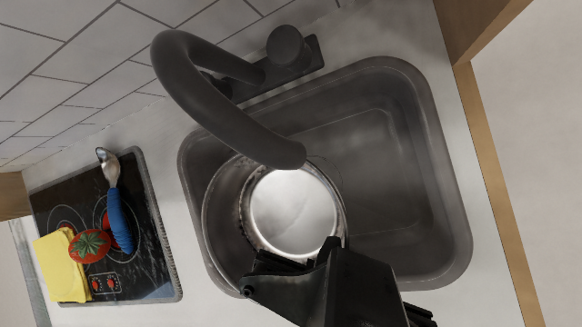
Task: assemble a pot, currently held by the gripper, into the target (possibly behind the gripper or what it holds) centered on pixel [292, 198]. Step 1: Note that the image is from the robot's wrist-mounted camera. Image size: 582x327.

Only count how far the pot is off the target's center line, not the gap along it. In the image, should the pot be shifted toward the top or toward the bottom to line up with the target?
Toward the top
